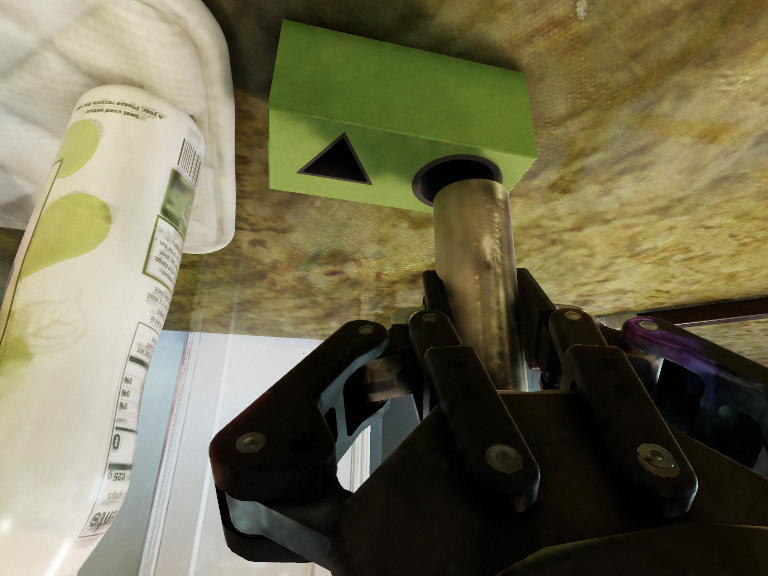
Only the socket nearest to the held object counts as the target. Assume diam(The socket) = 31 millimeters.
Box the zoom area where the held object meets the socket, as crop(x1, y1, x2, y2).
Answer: crop(290, 100, 630, 440)
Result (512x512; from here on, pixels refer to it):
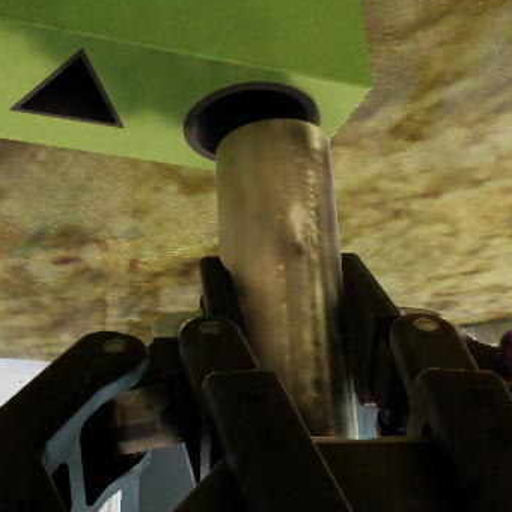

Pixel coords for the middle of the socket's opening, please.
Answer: (250,127)

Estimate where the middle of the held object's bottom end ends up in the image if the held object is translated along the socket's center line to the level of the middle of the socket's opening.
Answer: (270,125)

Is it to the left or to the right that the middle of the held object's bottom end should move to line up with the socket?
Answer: Left

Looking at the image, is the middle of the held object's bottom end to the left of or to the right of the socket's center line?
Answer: Right

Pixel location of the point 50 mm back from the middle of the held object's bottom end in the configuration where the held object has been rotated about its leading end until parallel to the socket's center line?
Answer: (284,325)

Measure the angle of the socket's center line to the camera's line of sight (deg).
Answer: 53°

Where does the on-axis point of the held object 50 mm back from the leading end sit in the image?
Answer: (283,329)

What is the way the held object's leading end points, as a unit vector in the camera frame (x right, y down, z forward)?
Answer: [0.01, -0.94, 0.35]

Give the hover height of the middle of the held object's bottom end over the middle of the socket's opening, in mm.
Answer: 8 mm

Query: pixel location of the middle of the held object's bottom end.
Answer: (271,149)

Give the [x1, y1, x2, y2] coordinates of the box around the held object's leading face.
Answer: [216, 116, 329, 176]

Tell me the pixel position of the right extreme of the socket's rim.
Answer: (309,121)

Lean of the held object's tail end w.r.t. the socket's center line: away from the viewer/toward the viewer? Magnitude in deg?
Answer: Away, 4°

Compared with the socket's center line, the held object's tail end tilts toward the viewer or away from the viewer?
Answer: Away
